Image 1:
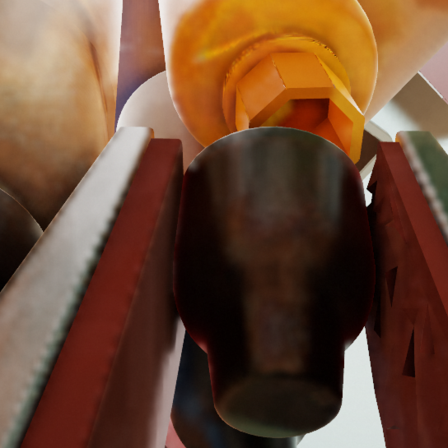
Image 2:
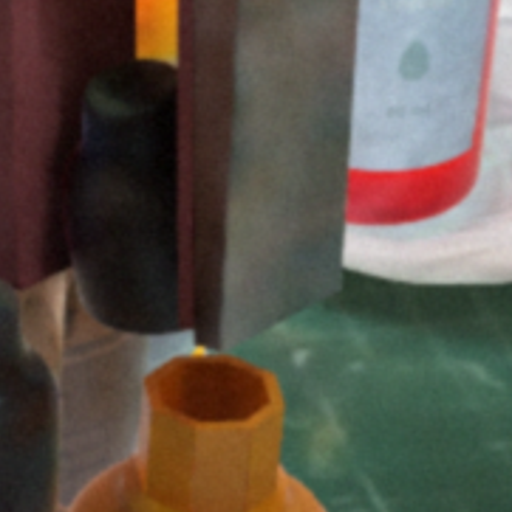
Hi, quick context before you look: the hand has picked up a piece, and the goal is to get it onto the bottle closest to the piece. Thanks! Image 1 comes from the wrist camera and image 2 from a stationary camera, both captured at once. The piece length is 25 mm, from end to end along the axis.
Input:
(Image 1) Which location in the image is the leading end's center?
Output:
(271, 196)
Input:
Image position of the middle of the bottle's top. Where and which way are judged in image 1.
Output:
(305, 141)
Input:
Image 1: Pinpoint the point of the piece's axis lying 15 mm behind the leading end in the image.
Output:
(273, 310)
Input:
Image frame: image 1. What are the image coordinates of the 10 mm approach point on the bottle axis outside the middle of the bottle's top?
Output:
(325, 185)
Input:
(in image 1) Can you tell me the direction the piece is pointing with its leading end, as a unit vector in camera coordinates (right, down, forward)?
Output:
[0.00, -0.67, 0.75]
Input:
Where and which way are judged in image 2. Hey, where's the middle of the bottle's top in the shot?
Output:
(213, 391)
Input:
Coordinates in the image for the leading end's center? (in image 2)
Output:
(171, 281)
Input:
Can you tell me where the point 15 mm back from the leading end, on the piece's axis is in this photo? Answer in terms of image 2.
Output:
(146, 163)
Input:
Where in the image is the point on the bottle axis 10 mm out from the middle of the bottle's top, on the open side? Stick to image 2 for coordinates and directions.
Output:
(220, 311)
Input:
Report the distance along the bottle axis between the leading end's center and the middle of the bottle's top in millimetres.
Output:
11.2 mm
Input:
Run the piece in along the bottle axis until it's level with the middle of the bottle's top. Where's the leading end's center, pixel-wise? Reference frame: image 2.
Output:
(164, 371)
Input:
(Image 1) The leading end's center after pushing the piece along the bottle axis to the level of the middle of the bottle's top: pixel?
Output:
(255, 146)
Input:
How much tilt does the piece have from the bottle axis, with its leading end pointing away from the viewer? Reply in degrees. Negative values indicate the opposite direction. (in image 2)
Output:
4.1
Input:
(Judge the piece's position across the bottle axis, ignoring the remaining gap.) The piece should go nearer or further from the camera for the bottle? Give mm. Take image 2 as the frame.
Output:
Nearer, 3.0 mm.
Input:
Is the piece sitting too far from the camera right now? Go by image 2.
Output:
Yes
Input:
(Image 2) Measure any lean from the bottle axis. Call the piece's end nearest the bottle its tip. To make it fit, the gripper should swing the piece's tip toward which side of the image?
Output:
Left
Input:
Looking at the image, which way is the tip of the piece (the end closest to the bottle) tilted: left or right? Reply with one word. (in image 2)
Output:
right
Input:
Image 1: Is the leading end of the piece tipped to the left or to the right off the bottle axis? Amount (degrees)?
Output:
right, 12.2°
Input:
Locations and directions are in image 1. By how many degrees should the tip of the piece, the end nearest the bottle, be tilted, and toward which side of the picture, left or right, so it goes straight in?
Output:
12.2° to the left
